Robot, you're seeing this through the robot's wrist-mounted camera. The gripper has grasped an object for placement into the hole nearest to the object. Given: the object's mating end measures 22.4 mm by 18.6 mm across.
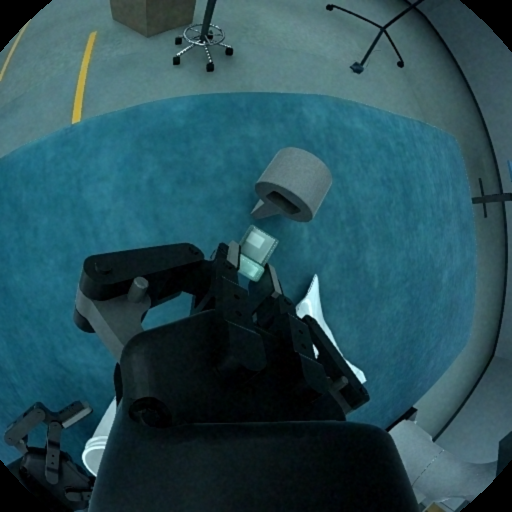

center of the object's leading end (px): [264, 233]
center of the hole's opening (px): [283, 203]
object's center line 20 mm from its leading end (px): [249, 258]
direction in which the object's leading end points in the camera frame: [0.51, -0.86, 0.05]
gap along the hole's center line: 28 mm
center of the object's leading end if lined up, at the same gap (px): [264, 234]
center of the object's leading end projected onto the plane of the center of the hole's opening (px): [283, 202]

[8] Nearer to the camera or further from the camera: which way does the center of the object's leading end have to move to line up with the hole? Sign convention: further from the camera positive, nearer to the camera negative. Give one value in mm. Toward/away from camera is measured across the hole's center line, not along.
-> 3

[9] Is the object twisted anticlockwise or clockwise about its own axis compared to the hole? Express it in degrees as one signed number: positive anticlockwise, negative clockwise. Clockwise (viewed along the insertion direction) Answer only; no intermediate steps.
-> 15

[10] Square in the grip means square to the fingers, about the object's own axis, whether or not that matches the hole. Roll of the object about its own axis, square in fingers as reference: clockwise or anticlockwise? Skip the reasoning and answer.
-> anticlockwise

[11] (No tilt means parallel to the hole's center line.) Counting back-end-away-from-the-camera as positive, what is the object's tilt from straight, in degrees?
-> 5 degrees

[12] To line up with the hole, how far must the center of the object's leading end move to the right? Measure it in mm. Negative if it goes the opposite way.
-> 0
